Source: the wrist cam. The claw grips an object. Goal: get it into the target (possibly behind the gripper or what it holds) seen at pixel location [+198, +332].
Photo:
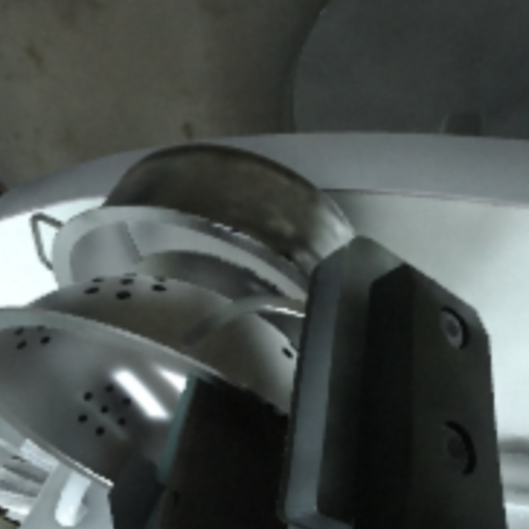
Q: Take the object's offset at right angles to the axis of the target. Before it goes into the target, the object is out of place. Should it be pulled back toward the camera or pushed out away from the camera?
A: Pushed out

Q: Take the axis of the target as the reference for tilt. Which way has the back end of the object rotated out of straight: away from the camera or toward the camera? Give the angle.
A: Toward the camera, 3°

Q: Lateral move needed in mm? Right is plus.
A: -4.4 mm

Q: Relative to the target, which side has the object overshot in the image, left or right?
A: Right

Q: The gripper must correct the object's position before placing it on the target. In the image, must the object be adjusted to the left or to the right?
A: To the left
